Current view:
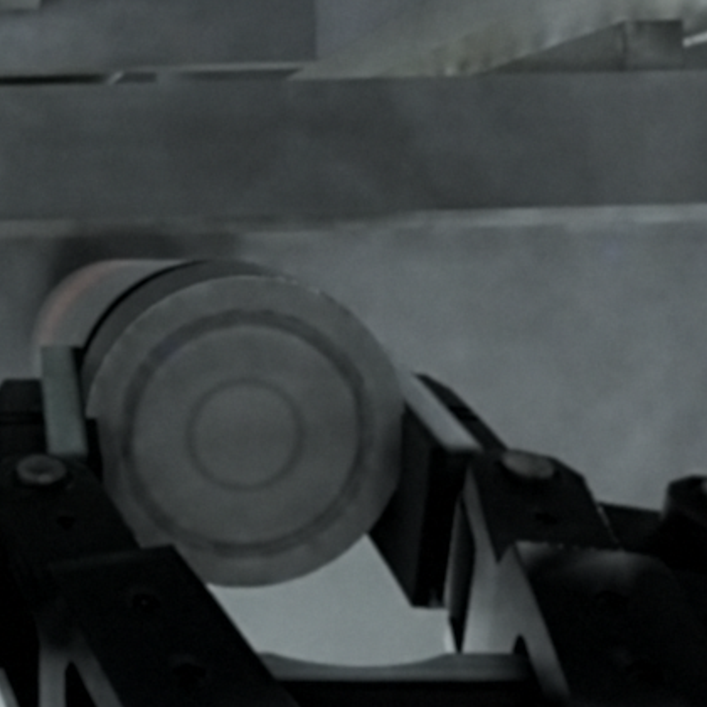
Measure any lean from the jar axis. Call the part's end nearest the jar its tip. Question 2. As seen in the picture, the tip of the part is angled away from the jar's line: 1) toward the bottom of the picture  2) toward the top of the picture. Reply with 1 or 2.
2
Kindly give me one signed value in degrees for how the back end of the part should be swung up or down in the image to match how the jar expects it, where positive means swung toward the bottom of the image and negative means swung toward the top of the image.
-8°
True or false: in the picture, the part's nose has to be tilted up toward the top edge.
False
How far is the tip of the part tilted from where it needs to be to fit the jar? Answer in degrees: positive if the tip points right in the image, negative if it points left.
+2°
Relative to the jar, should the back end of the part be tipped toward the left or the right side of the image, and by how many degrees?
Toward the right side, 2 degrees
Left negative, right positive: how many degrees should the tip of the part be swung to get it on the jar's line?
-2°
